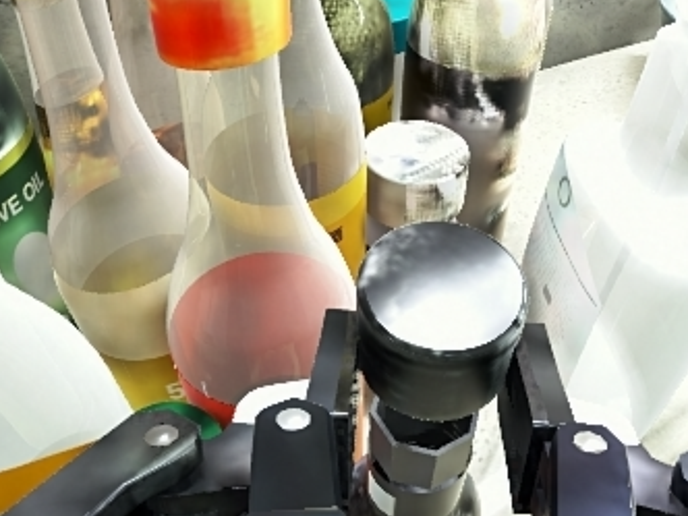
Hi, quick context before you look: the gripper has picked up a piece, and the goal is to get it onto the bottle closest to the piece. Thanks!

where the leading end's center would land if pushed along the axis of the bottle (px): [426, 408]
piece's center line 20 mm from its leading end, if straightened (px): [441, 292]
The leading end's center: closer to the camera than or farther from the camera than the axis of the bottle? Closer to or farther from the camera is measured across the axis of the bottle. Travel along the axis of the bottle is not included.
closer
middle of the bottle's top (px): [426, 405]
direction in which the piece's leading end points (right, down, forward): [-0.08, 0.53, 0.84]
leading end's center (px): [433, 352]
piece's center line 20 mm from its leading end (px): [441, 296]
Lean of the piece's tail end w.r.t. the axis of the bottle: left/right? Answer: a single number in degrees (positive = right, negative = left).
-0.1
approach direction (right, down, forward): [-0.09, 0.58, 0.81]
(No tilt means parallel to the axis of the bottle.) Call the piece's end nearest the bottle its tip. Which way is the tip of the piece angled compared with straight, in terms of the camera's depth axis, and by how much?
Away from the camera, 3.3°
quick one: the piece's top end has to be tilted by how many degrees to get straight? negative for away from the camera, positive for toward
-3.3°
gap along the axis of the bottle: 24 mm
